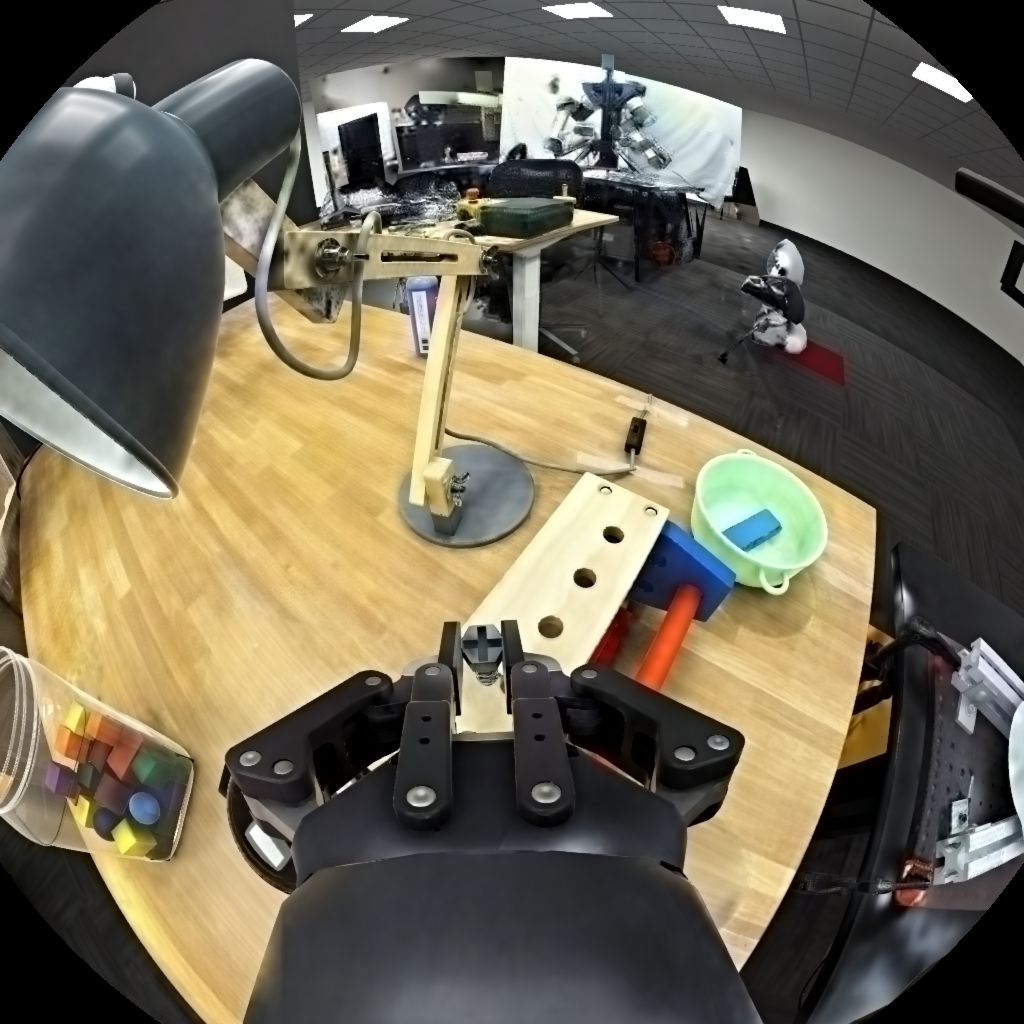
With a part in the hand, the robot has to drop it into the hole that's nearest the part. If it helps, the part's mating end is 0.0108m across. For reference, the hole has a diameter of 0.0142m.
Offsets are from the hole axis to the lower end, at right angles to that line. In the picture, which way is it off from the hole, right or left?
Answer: left
